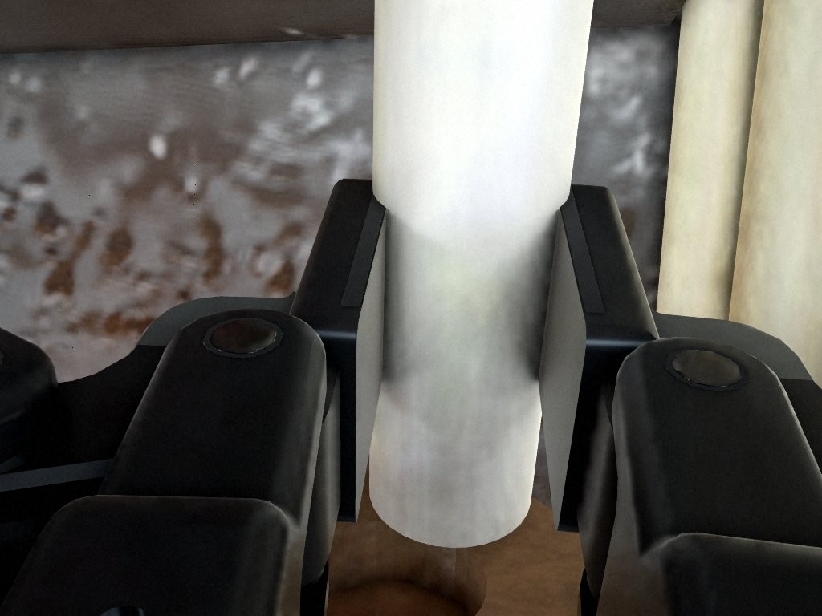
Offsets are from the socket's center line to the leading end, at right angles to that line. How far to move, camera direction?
2.5 mm toward the camera.

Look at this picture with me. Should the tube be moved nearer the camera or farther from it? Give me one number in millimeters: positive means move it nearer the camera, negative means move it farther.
+2.5 mm

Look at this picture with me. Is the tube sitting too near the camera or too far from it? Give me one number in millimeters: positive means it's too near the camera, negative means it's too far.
-2.5 mm

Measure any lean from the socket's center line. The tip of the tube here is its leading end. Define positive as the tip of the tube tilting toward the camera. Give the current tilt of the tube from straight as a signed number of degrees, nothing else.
-7

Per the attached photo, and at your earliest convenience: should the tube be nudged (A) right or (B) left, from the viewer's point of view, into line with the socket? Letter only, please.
B

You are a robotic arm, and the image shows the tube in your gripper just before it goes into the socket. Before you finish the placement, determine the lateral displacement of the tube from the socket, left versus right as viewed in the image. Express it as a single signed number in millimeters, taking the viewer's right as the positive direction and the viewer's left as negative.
+7.8 mm

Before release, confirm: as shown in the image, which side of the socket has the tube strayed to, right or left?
Right
